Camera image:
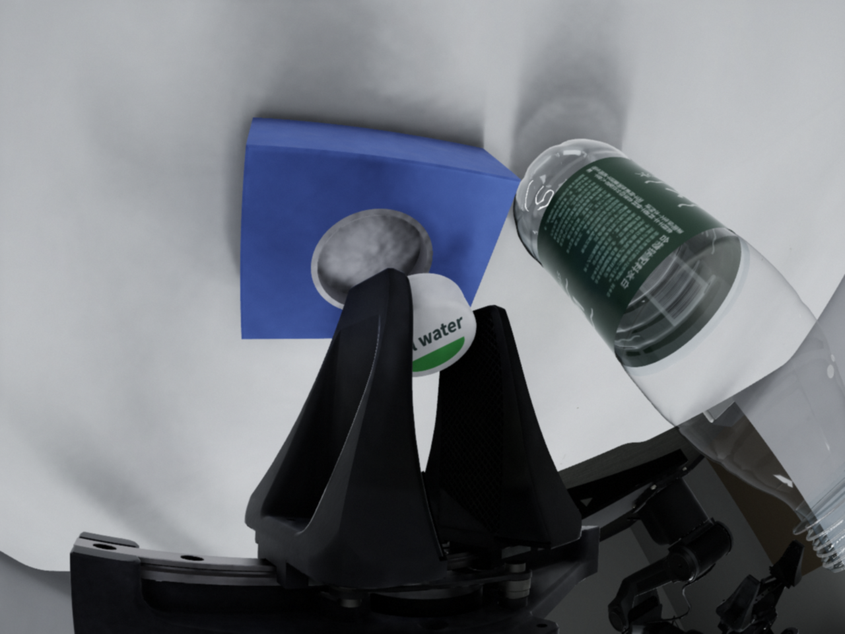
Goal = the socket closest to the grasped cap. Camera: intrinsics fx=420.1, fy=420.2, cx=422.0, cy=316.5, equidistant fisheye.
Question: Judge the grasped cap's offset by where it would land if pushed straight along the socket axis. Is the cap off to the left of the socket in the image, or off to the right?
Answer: It's off to the right.

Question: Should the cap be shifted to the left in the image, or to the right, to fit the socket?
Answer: It should be shifted to the left.

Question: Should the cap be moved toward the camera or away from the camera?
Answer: toward the camera

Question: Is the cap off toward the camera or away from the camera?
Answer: away from the camera
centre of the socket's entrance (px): (373, 264)
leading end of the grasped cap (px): (415, 315)
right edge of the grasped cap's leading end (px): (463, 296)
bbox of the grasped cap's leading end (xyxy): [365, 273, 463, 351]
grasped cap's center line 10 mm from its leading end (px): (425, 337)
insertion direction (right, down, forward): [-0.29, -0.65, 0.70]
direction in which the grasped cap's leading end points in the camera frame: [-0.29, -0.65, 0.70]
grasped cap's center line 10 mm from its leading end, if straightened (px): (425, 337)
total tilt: 0°
